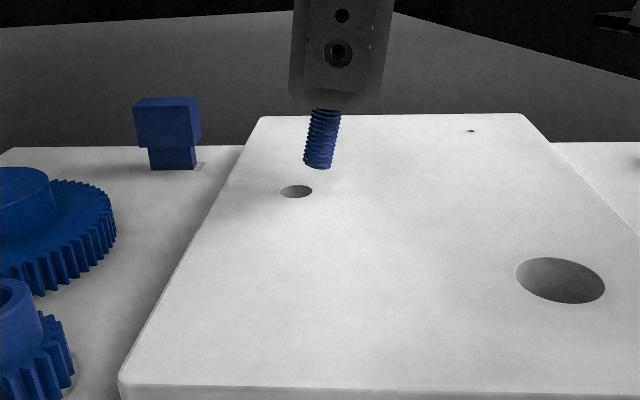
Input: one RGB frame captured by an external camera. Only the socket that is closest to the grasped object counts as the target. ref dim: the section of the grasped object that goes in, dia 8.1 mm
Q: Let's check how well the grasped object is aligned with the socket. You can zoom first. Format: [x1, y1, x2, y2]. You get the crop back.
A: [250, 60, 400, 210]
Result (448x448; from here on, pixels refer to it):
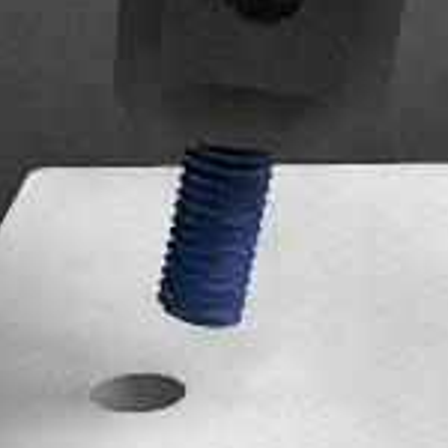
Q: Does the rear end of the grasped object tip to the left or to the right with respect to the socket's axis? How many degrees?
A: 13 deg right
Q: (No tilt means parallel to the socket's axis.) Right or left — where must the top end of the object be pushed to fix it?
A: It must be pushed to the left.
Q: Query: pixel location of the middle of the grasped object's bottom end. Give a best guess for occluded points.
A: (198,309)
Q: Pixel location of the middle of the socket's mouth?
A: (137,391)
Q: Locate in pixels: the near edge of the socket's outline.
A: (137,411)
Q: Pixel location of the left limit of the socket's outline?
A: (89,393)
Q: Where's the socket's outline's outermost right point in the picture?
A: (184,389)
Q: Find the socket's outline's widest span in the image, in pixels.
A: 95
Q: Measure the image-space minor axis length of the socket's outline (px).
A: 38
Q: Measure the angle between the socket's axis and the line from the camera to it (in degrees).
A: 66
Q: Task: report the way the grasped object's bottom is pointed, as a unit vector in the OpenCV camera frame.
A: [-0.19, 0.88, 0.44]
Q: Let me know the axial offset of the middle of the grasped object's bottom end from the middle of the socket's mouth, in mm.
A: 8.2
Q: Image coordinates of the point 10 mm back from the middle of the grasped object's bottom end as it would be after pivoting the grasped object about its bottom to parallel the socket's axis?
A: (195,206)
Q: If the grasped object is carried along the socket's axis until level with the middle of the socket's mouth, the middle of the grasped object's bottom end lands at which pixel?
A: (201,389)
